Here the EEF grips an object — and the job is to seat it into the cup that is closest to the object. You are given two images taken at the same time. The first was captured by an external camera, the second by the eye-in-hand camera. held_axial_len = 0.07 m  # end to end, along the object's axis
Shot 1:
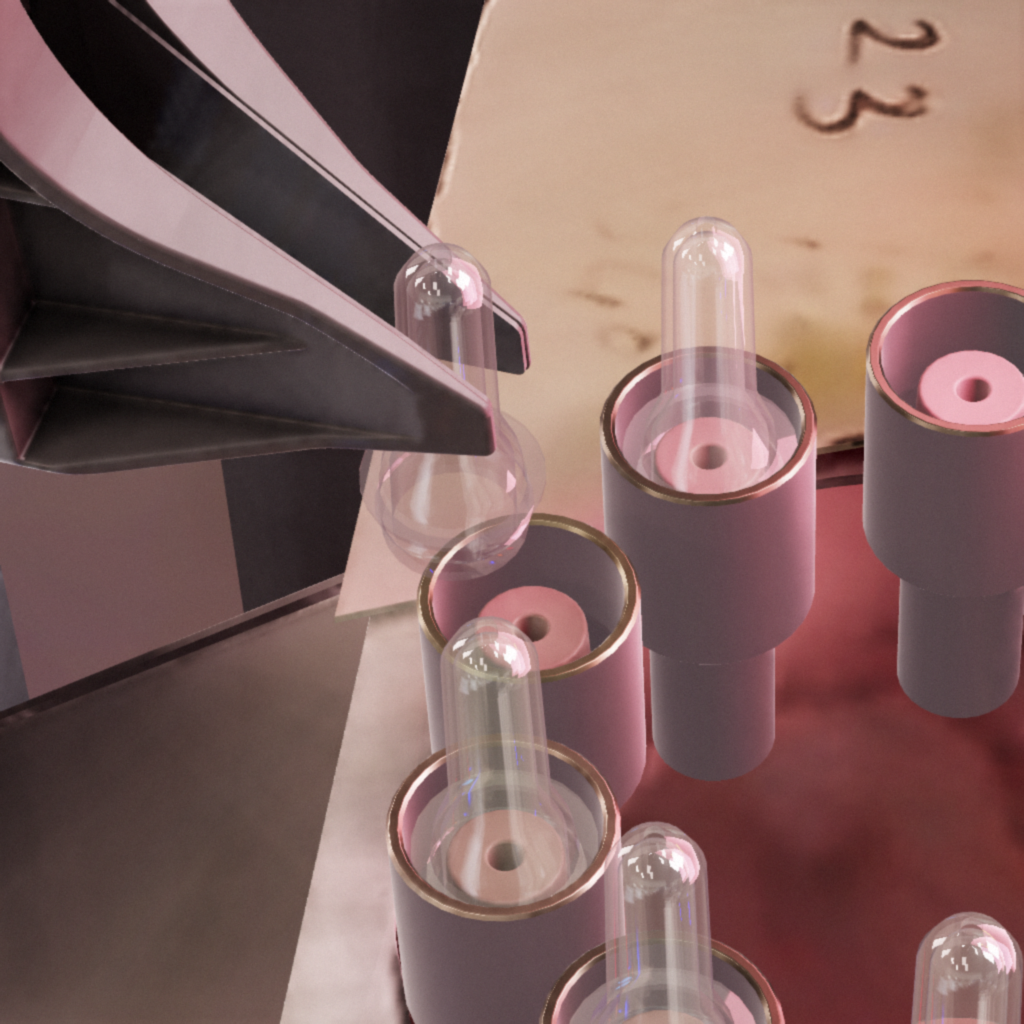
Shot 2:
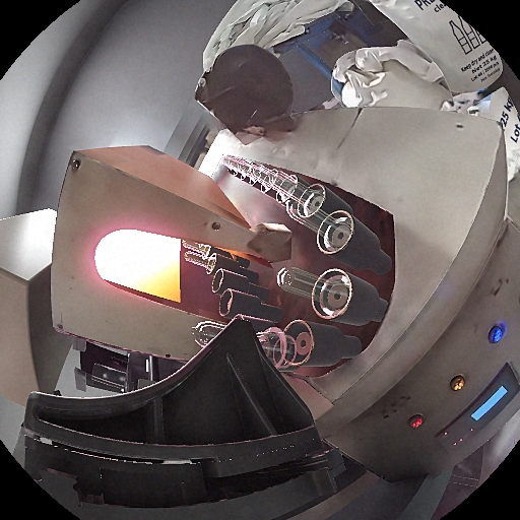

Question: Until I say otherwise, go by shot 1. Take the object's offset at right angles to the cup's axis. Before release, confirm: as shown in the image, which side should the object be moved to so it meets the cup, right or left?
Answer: Right
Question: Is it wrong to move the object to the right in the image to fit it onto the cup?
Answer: No
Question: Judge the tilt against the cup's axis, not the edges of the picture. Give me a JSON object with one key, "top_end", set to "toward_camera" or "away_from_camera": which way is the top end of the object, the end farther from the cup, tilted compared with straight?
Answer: {"top_end": "toward_camera"}
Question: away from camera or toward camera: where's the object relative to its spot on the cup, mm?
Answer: away from camera, 1.5 mm
